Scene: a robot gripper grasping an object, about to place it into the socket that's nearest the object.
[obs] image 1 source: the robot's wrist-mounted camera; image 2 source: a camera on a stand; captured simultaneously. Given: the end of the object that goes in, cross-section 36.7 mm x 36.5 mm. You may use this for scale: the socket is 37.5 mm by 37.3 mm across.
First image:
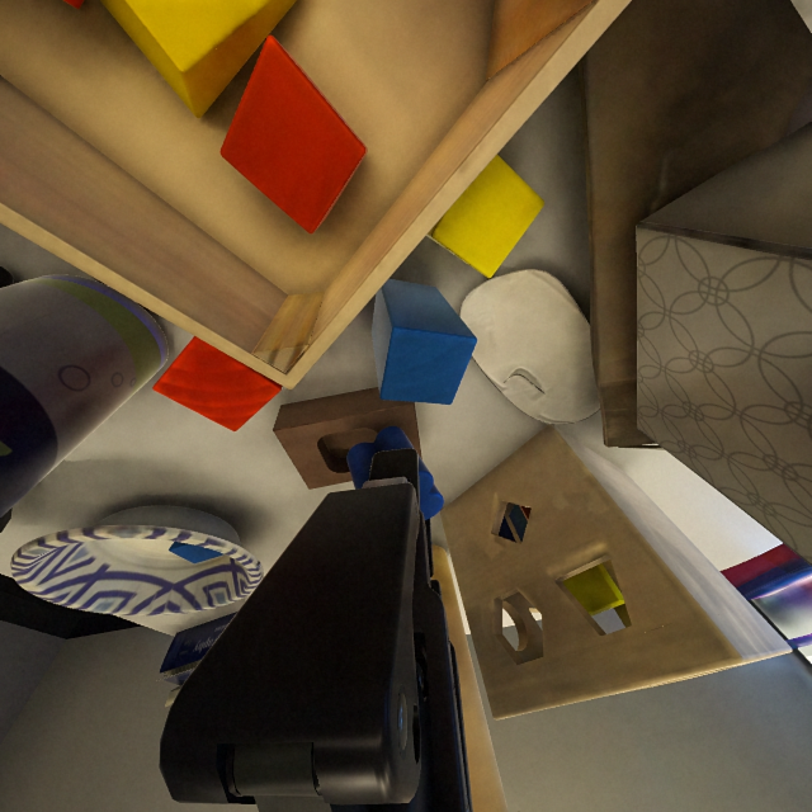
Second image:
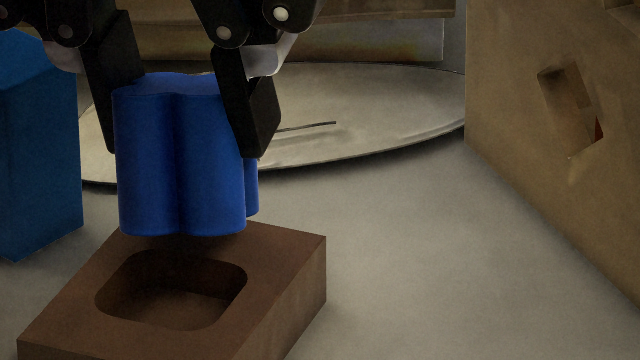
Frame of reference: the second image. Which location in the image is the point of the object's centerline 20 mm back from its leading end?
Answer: (186, 152)

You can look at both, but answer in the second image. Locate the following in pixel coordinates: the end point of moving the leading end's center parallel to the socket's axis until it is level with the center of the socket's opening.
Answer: (191, 254)

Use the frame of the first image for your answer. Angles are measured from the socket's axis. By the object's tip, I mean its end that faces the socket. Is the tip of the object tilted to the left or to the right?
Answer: The tip is tilted to the left.

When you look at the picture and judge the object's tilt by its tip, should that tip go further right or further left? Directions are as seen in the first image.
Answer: The tip should go further right.

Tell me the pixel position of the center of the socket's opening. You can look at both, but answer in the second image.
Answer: (171, 288)

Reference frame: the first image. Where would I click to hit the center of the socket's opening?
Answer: (352, 451)

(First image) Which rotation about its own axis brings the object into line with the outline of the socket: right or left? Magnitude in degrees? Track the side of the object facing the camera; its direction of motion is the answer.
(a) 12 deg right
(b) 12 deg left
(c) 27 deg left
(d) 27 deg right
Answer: a

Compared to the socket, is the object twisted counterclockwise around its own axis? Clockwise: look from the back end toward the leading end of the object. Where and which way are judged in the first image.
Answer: yes

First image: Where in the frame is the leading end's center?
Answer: (382, 457)

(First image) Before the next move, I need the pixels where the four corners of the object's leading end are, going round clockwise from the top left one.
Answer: (340, 452), (397, 420), (418, 461), (368, 491)

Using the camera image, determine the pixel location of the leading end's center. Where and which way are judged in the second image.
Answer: (190, 221)

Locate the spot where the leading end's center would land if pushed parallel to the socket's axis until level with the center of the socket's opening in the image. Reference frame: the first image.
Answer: (380, 443)

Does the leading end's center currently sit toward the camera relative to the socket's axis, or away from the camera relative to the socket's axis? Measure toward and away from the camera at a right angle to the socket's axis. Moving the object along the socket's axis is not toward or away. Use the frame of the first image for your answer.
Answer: toward

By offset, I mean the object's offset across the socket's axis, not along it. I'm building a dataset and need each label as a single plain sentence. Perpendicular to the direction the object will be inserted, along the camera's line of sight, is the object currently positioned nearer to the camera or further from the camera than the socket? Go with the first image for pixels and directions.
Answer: It is positioned nearer to the camera.

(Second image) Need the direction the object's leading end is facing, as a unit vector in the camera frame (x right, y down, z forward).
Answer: [0.05, 0.97, 0.23]

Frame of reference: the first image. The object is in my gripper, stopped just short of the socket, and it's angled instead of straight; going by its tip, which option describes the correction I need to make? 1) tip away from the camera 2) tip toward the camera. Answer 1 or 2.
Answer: 2

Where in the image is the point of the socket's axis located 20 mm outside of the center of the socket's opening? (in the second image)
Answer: (169, 228)

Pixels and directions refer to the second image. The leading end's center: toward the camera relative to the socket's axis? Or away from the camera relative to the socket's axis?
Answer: away
